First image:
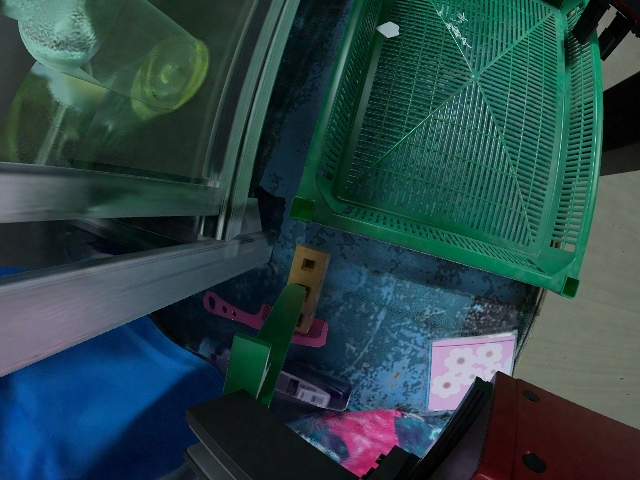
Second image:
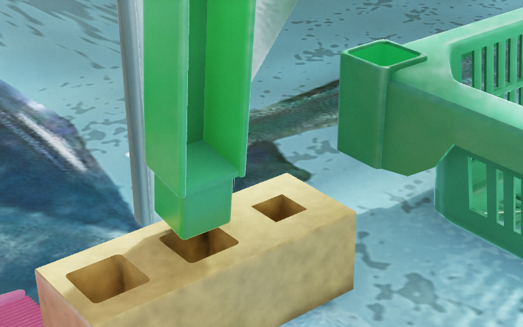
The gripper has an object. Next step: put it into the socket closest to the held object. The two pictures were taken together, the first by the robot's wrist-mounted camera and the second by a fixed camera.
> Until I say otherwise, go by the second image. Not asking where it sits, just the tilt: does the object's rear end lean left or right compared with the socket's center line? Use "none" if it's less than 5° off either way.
none

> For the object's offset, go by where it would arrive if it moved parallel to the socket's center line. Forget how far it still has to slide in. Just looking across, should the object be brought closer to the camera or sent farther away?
closer

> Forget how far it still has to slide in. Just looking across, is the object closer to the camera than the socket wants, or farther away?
farther away
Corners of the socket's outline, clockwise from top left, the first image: [295, 282], [311, 287], [306, 302], [291, 297]

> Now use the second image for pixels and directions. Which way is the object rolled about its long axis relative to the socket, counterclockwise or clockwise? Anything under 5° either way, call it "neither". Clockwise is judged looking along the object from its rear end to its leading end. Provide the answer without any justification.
neither

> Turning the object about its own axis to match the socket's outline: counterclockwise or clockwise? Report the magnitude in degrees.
3° counterclockwise
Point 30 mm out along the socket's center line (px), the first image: [292, 300]
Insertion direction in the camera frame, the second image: [0.01, 0.89, 0.46]
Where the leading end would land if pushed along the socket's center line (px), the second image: [193, 233]

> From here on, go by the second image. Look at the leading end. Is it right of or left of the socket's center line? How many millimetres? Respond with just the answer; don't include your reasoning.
1.5 mm left

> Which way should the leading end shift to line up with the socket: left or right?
Right

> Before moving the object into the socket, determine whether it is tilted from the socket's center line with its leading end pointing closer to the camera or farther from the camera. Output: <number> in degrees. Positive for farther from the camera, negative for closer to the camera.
8

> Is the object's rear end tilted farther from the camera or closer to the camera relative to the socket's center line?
Closer
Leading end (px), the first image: [295, 292]
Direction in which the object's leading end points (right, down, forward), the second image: [-0.06, 0.82, 0.57]
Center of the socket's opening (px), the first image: [300, 292]
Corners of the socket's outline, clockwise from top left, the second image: [156, 238], [206, 218], [241, 242], [190, 264]
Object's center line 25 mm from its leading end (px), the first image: [292, 300]
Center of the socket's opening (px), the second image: [198, 240]
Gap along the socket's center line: 5.4 mm
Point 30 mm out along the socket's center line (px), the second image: [193, 146]
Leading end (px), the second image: [192, 217]
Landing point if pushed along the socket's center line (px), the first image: [297, 290]
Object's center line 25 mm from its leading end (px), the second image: [194, 145]

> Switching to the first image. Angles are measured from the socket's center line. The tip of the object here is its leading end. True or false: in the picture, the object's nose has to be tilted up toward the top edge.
False

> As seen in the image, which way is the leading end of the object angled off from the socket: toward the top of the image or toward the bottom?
top
